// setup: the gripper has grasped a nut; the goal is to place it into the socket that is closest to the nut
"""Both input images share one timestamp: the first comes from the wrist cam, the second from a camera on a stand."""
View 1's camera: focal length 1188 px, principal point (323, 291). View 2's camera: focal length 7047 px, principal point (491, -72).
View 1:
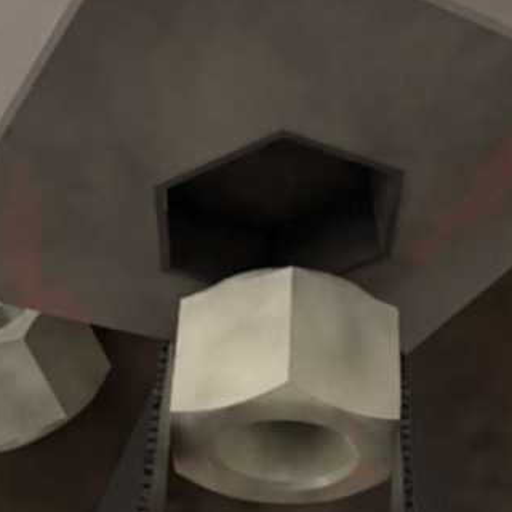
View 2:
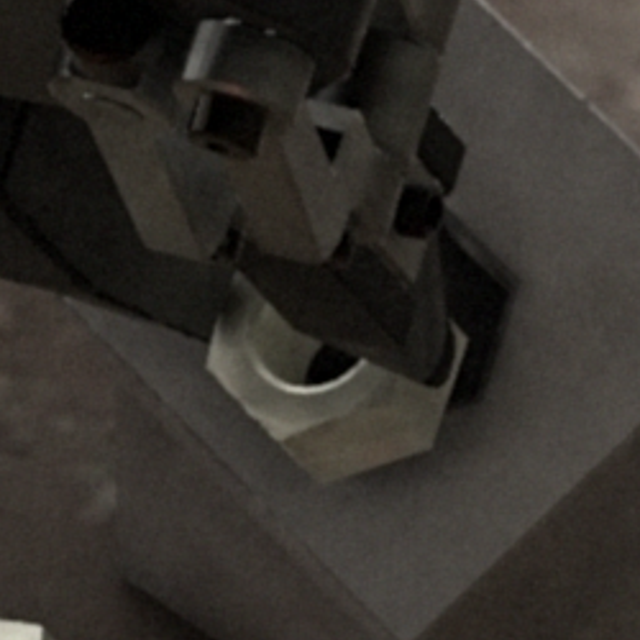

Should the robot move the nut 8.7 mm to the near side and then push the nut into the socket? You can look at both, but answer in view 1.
Not yet. Swing the nut's tail end 8° right, pivoting on its leading end. Then make that move, and push it straight in.
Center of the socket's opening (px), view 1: (278, 223)
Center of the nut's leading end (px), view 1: (288, 324)
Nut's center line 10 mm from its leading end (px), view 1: (285, 417)
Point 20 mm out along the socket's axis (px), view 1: (303, 416)
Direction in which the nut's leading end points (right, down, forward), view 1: [0.01, -0.82, 0.58]
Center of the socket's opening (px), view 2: (396, 315)
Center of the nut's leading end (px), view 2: (362, 381)
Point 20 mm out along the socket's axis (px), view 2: (352, 245)
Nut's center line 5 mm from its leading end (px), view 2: (345, 361)
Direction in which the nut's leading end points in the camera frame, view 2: [0.31, 0.42, 0.85]
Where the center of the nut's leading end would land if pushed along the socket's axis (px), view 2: (374, 399)
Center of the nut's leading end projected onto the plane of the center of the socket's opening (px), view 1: (282, 277)
